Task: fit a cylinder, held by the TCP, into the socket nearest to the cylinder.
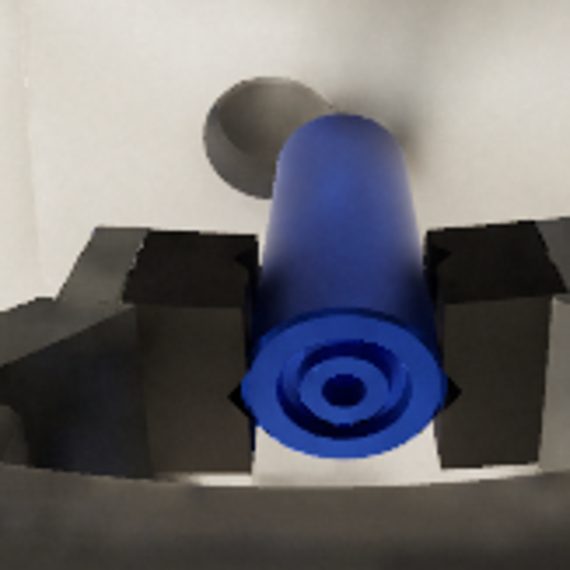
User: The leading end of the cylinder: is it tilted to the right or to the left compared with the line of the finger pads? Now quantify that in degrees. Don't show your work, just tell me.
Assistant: 0.5° right
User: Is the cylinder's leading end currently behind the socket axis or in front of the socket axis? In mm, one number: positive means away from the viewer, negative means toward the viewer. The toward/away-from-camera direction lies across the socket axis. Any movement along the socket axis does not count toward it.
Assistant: 3.7
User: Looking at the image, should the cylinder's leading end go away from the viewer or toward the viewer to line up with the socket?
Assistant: toward
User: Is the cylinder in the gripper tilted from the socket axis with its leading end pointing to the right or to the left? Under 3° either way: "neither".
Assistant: neither
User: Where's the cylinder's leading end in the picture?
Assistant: (341, 170)
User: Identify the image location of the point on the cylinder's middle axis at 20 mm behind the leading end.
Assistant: (342, 238)
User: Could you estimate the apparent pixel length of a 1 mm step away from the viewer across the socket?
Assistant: 7.3
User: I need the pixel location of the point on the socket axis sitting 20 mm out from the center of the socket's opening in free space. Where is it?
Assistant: (260, 200)
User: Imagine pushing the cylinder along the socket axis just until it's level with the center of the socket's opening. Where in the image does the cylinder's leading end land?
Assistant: (341, 169)
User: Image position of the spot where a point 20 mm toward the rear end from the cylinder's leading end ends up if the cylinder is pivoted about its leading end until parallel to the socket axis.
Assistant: (344, 236)
